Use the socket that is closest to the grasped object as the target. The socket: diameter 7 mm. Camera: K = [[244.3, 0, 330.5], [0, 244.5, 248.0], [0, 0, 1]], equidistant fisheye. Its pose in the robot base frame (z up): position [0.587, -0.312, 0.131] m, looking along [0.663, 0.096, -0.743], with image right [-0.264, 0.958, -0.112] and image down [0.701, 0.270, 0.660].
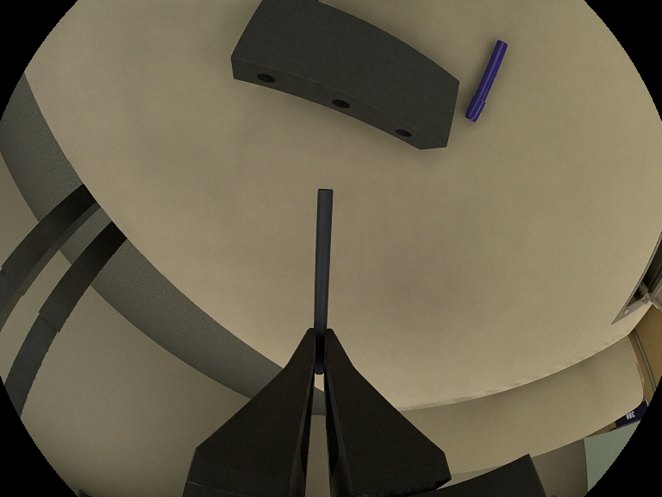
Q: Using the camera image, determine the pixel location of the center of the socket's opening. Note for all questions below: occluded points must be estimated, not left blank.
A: (340, 103)
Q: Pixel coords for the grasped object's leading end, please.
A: (325, 189)
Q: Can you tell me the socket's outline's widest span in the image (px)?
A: 19 px
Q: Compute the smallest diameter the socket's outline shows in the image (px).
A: 7 px
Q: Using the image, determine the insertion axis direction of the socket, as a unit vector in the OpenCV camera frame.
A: [0.28, -0.94, -0.18]
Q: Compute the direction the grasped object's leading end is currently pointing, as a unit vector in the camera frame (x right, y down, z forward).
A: [0.05, -0.96, -0.26]
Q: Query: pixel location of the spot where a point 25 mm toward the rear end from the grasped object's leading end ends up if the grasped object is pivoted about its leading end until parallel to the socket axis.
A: (306, 255)
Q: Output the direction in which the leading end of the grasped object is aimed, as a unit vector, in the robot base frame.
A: [-0.86, -0.24, -0.45]
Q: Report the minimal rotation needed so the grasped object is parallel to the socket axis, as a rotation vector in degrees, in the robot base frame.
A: [7, -4, -12]
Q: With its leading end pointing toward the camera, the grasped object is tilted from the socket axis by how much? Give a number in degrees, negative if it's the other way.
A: 4
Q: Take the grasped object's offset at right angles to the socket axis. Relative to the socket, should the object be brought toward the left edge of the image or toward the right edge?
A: It should be brought toward the left edge.
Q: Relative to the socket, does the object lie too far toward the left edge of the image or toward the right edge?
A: It lies too far toward the right edge.
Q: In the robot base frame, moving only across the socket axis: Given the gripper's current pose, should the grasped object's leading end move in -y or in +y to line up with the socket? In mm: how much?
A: -y, 3.9 mm
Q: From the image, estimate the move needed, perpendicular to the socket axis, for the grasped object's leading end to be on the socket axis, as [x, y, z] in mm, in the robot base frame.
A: [0.0, -3.9, 0.1]
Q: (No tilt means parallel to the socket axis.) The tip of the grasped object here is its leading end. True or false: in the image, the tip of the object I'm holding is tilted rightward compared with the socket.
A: False
